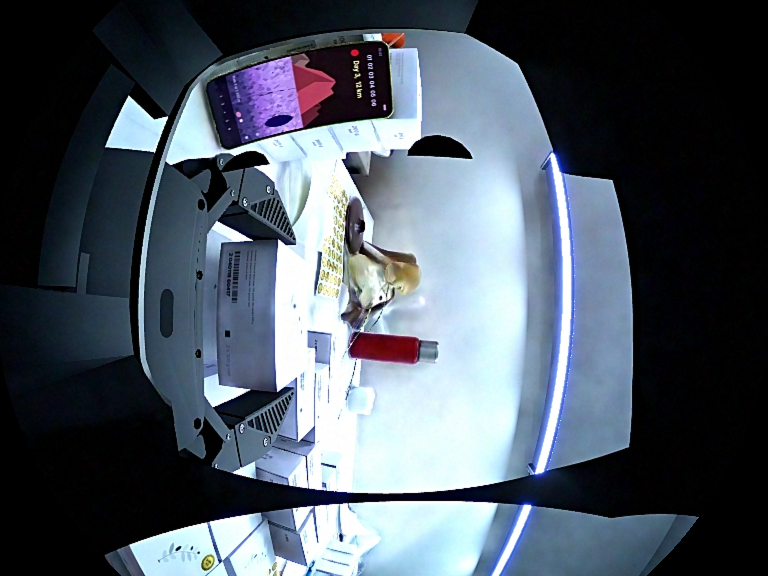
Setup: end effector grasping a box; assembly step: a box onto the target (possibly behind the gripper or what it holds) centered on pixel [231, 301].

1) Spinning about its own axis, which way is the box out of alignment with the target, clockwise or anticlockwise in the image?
It's out anticlockwise.
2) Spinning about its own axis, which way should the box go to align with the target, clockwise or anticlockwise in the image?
It should go clockwise.
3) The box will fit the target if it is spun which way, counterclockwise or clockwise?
clockwise
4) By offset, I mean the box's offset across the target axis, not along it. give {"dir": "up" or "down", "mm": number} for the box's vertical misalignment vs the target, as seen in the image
{"dir": "down", "mm": 10.0}
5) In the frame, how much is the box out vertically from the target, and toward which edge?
10.0 mm, toward the bottom edge
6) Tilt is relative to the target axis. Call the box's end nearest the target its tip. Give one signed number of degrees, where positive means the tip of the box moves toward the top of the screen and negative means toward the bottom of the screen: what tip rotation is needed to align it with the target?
5
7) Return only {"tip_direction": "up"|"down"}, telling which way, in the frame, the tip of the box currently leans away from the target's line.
{"tip_direction": "down"}
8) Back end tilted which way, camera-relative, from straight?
Away from the camera.
